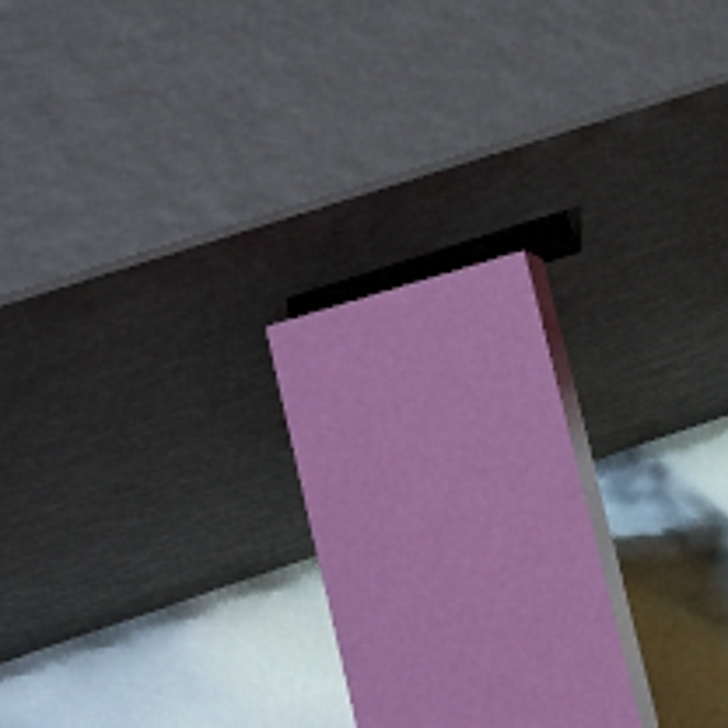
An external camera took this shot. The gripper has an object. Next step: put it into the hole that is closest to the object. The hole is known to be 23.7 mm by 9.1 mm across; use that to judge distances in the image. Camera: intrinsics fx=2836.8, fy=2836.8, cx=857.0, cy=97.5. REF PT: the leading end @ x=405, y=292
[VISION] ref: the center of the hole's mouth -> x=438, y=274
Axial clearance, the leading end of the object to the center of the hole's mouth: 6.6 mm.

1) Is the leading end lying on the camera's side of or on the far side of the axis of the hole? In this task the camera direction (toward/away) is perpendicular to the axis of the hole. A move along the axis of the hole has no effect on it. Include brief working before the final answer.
Leading end at x=405, y=292, hole at x=438, y=274
Gap along the axis ≈ 6.6 mm
Pushed straight in, it lands at x=376, y=213
Its miss has a component of 77.8 px towards the camera
Scale that way ≈ 5.33 px/mm
Offset = 77.8 / 5.33 = 14.6 mm
Answer: Camera's side
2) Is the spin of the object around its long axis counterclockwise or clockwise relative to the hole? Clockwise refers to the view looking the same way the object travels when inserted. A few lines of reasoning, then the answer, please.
Across its leading end, its midline runs from x=278, y=330 to x=533, y=254
Matched to the hole, that would run from x=269, y=323 to x=538, y=261
So it's rolled about 20° counterclockwise
Answer: Counterclockwise
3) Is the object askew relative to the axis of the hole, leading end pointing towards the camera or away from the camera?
Towards
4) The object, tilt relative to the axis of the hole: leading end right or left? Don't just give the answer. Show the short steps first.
Leading end at x=405, y=292
20 mm back along its center line: x=469, y=564
If it were straight, that would be at x=495, y=543
The difference has a component of 32.1 px left
At about 14.55 px/mm, that's 32.1 / 14.55 = 2.2 mm
Its back end leans asin(2.2 / 20) = 6° that way, so its leading end points right
Answer: Right
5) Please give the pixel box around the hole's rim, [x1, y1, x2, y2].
[285, 204, 583, 344]
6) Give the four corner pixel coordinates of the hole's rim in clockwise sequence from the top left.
x=285, y=298, x=583, y=204, x=581, y=251, x=294, y=344
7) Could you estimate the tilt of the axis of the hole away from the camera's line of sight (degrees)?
67°
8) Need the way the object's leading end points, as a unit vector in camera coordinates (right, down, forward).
[-0.26, -0.94, 0.20]
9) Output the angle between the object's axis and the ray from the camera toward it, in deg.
80°
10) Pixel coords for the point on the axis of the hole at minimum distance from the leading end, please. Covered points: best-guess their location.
x=465, y=349
